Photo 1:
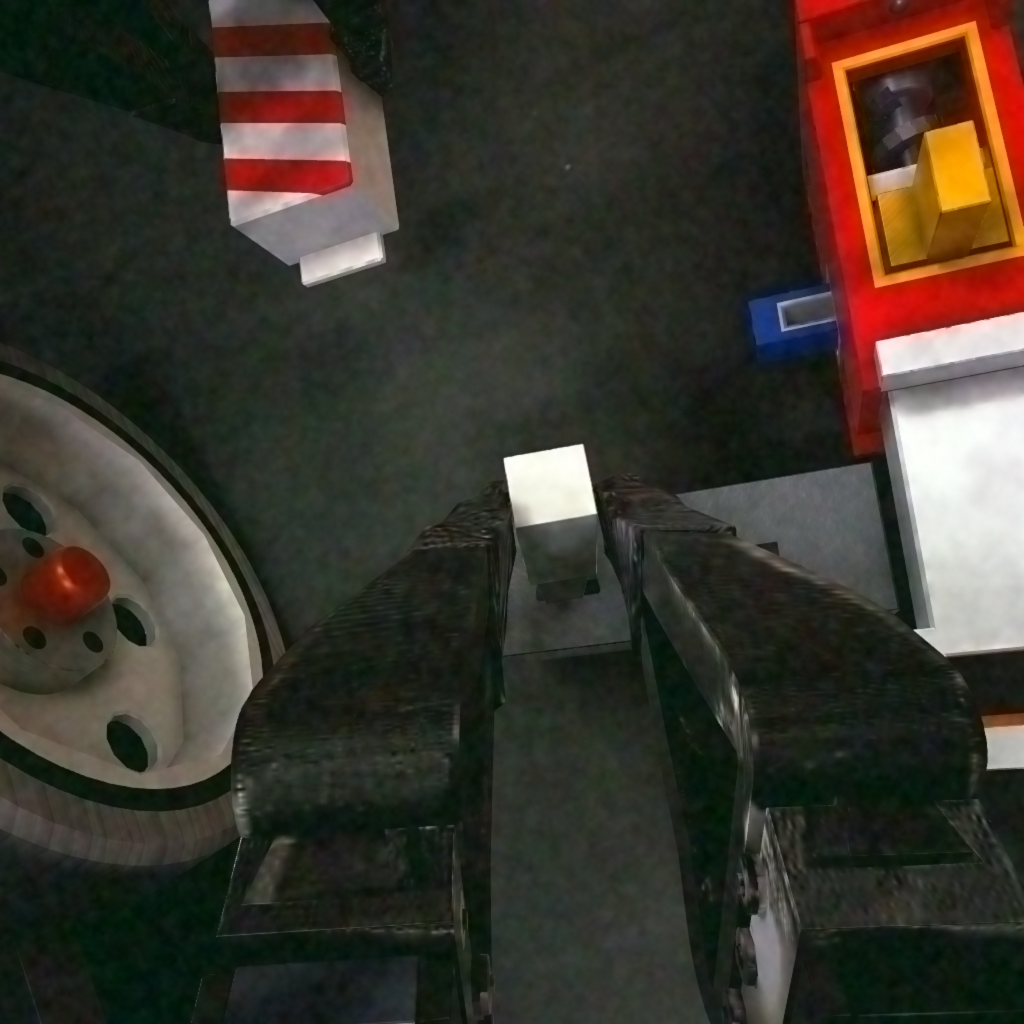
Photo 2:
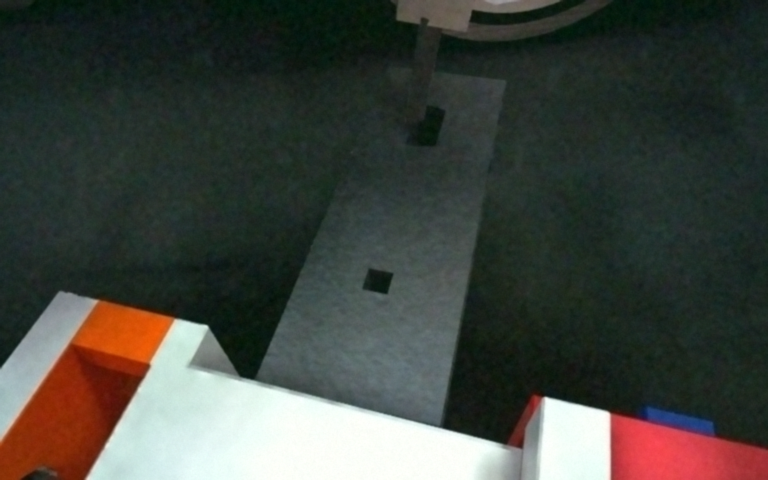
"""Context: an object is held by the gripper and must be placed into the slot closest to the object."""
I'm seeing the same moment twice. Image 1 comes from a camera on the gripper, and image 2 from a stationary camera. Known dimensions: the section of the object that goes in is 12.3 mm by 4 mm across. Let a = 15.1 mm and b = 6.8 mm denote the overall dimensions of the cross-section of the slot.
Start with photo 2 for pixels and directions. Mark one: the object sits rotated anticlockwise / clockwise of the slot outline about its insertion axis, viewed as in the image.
anticlockwise
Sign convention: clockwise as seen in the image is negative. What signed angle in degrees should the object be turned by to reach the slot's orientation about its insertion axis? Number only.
-5
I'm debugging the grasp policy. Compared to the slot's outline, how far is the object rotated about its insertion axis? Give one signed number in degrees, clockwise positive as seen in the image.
-5°
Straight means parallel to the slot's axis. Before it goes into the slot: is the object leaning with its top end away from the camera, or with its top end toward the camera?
toward
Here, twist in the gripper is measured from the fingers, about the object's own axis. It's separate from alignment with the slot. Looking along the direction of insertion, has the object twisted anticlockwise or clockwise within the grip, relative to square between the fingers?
anticlockwise
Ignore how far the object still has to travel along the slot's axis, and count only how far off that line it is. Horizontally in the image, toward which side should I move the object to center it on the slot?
The right.
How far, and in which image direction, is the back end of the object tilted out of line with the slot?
5° to the right
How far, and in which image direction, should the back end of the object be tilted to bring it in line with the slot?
5° to the left
